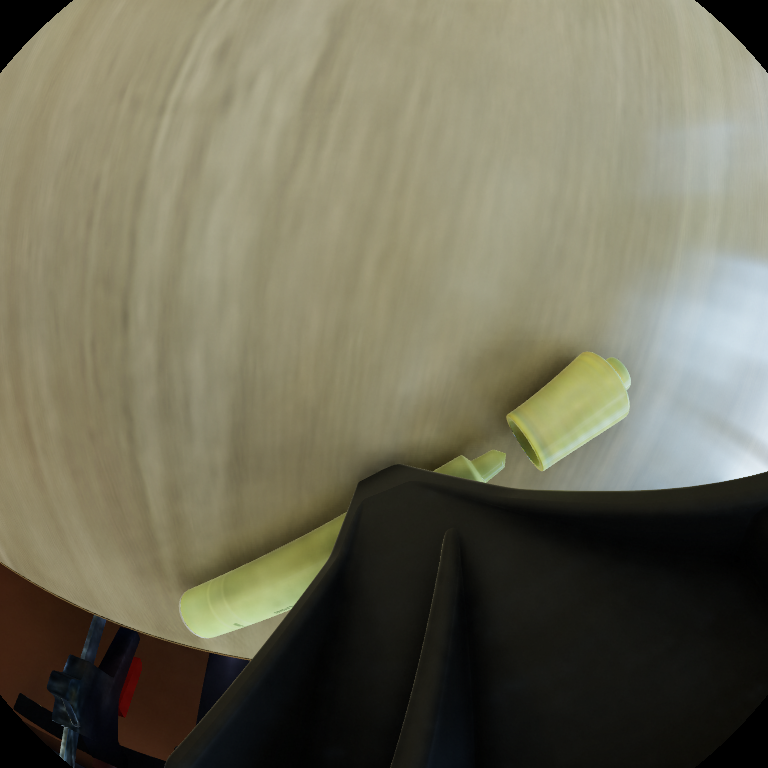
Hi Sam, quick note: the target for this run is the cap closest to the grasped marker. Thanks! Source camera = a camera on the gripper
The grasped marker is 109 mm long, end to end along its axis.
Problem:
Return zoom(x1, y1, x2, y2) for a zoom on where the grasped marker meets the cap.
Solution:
zoom(450, 400, 550, 500)
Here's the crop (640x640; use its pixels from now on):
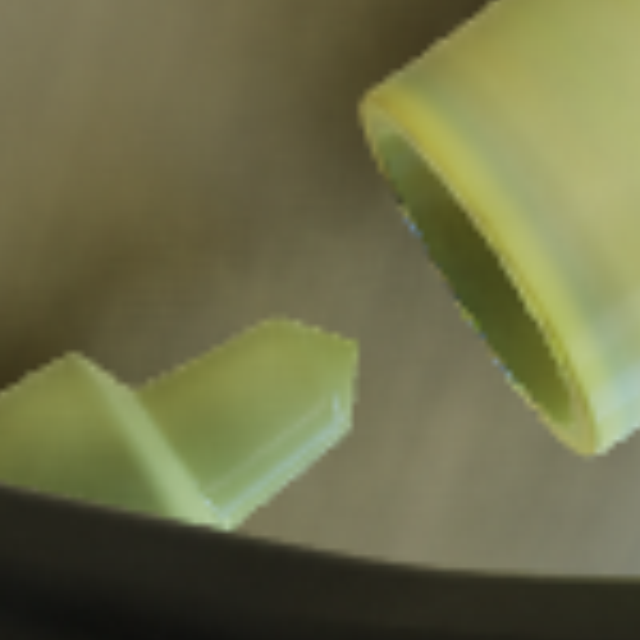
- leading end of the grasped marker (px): [356, 342]
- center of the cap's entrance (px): [476, 278]
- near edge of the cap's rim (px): [500, 262]
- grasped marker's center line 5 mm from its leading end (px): [245, 418]
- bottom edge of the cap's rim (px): [569, 426]
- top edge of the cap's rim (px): [380, 131]
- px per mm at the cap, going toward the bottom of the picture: 27.5
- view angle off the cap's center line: 81 degrees
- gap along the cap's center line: 5 mm
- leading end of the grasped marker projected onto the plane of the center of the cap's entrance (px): [456, 275]
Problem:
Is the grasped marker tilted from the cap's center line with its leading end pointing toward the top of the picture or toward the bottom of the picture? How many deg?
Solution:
up, 1 degree
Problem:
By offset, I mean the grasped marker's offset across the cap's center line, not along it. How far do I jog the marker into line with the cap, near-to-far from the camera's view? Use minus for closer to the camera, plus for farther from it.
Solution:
-4 mm
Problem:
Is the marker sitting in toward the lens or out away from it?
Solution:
out
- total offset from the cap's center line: 4 mm
